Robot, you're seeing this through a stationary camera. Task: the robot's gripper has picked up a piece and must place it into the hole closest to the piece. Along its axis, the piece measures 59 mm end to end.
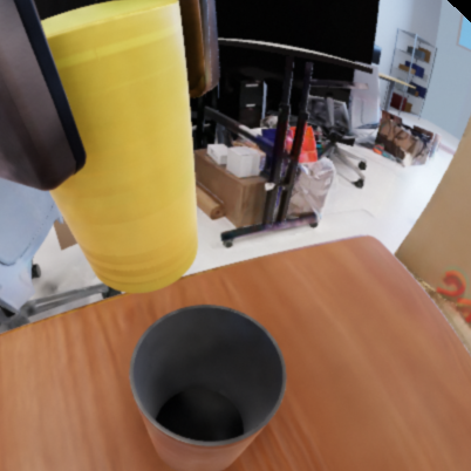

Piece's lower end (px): (142, 246)
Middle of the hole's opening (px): (209, 366)
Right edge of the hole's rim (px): (281, 363)
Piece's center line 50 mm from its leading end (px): (89, 65)
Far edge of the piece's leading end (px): (142, 208)
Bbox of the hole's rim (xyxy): [134, 307, 282, 440]
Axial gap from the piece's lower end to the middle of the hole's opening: 21.4 mm
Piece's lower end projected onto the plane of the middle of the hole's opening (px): (150, 297)
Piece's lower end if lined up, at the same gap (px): (215, 320)
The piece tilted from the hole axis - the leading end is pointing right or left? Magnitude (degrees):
Right, 3°
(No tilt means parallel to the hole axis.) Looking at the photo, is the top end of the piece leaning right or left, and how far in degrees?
Left, 3°
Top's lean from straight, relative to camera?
12° toward the camera.
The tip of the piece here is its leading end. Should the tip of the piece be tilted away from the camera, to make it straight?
No
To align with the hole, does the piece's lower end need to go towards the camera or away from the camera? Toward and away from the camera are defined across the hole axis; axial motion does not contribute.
Towards
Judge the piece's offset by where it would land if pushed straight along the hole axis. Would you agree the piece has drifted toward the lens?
No
